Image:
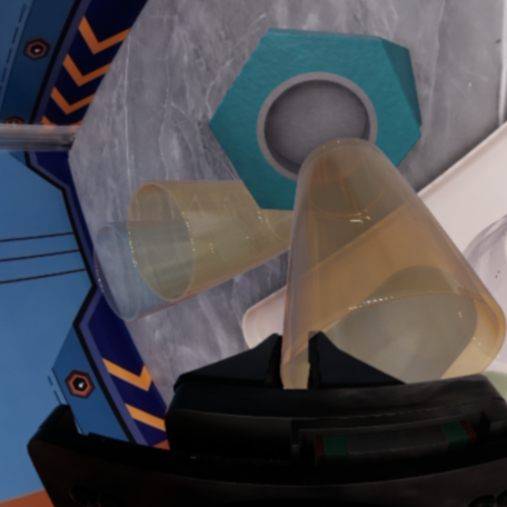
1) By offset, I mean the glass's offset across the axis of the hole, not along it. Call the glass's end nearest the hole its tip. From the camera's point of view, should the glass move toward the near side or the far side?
Toward the near side.
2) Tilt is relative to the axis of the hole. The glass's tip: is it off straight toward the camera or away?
Toward, by 2°.
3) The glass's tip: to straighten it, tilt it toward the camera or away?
Away, by 2°.
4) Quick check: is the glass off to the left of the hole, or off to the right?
It's off to the right.
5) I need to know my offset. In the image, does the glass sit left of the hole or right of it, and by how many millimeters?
Right of it, 9.9 mm
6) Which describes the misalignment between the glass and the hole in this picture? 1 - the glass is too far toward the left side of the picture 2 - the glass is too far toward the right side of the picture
2
